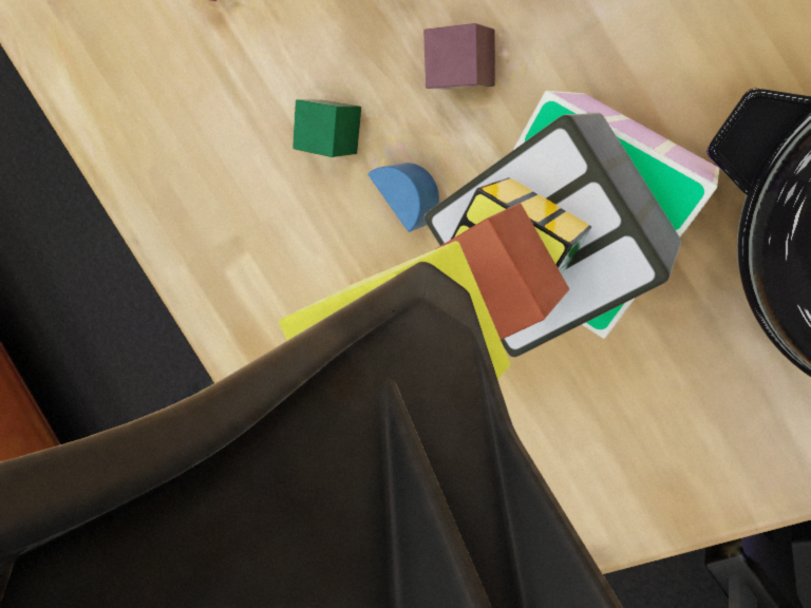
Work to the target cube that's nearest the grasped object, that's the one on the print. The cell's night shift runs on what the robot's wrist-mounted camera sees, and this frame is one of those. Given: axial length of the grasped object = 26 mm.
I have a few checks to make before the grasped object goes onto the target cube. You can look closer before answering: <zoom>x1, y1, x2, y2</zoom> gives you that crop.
<zoom>250, 160, 570, 480</zoom>
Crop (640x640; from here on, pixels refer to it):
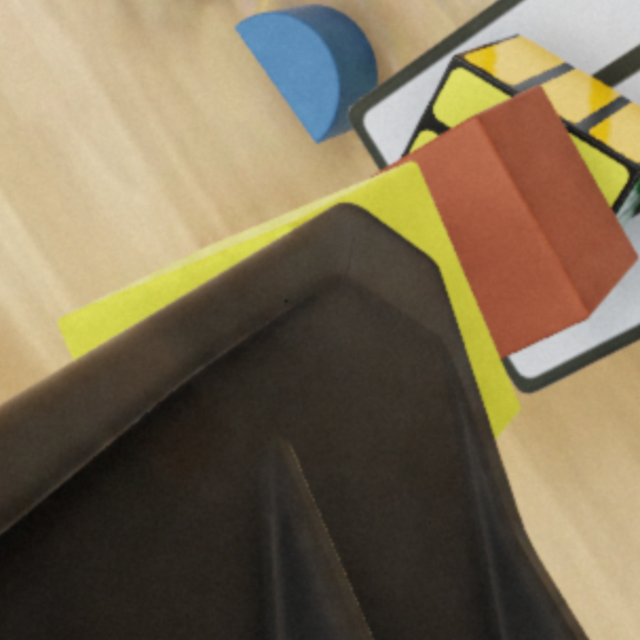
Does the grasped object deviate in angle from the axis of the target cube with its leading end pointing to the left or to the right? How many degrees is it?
0 degrees
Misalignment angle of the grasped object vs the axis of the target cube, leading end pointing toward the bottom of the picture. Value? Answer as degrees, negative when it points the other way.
0
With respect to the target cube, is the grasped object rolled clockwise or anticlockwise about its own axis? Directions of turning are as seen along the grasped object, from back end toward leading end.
clockwise
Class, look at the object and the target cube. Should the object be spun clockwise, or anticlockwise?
anticlockwise
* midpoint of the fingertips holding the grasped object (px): (252, 309)
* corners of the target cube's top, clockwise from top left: (298, 218), (474, 112), (592, 319), (406, 406)
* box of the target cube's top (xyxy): [298, 112, 592, 406]
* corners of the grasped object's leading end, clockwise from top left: (206, 246), (417, 158), (524, 409), (306, 470)
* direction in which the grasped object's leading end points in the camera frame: [0.44, -0.28, 0.85]
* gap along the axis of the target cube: 22 mm
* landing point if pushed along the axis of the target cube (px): (439, 264)
